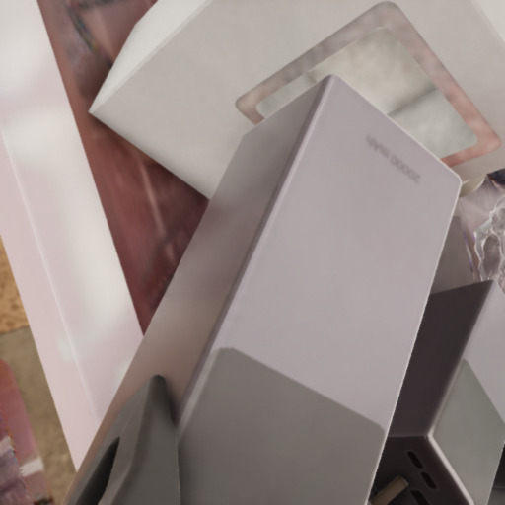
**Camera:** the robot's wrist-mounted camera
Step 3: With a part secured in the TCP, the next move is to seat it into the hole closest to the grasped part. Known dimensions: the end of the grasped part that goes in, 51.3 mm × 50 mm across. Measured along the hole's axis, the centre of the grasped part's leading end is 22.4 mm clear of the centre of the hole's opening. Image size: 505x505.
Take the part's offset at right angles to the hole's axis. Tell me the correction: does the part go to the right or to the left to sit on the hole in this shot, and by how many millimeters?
To the right, 4 millimeters
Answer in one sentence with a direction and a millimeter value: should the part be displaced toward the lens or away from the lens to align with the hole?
It should be displaced 9 mm away from the lens.
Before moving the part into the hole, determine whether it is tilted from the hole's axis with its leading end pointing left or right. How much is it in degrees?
Right, 10°
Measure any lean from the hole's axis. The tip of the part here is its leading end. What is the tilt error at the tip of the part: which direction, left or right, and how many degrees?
Right, 10°
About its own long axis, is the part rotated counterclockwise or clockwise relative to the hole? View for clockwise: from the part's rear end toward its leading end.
Counterclockwise
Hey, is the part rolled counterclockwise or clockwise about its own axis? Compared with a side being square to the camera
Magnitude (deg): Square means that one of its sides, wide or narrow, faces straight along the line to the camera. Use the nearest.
Clockwise, 28°
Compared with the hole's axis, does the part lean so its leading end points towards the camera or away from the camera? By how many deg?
Towards, 8°
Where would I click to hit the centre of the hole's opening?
(363, 124)
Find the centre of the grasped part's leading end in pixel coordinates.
(346, 153)
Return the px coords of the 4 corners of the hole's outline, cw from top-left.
(252, 106), (384, 21), (481, 142), (349, 193)
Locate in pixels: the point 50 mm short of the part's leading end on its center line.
(287, 298)
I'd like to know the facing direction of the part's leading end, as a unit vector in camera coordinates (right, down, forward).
[0.38, -0.86, 0.34]
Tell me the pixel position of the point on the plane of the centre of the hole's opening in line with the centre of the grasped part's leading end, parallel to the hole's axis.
(355, 101)
